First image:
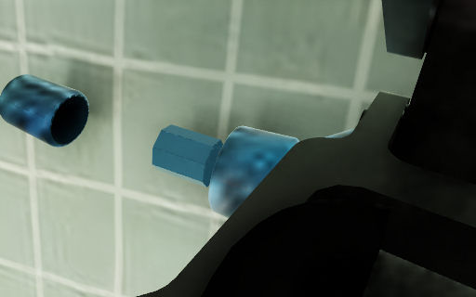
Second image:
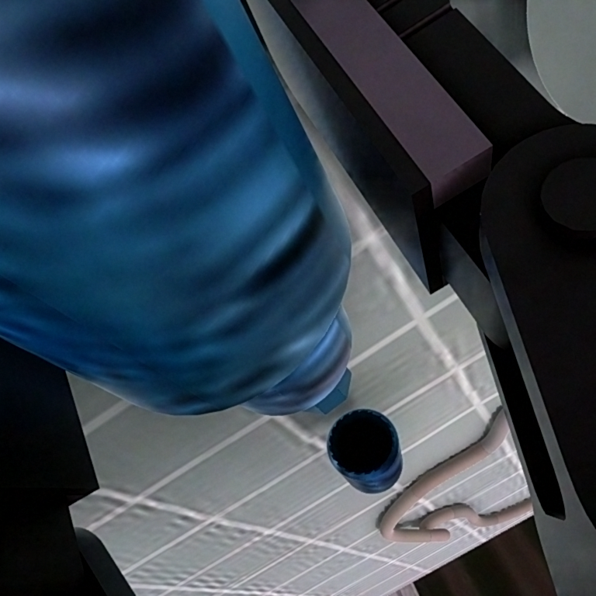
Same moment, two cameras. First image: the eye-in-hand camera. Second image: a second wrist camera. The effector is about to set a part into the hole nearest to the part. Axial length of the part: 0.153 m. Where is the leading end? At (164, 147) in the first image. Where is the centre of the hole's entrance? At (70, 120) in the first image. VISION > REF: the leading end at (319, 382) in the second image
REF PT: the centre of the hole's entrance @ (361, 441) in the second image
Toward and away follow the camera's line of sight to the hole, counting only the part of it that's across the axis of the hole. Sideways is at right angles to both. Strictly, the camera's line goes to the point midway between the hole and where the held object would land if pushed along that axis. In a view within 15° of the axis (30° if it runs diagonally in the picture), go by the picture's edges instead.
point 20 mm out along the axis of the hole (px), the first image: (125, 144)
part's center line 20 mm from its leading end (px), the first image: (223, 167)
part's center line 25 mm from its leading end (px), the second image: (278, 340)
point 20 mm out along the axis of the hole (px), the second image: (346, 412)
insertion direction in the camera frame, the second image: [0.26, 0.55, 0.80]
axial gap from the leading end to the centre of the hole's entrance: 30.8 mm
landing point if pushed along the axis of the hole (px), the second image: (347, 431)
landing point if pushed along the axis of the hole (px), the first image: (80, 111)
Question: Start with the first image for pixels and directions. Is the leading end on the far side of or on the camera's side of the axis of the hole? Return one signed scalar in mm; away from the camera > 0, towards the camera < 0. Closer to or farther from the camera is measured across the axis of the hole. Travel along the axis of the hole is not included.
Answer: 2.8
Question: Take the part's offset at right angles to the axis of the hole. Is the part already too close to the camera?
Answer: No
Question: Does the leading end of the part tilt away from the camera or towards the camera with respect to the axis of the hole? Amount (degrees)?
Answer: 7° away
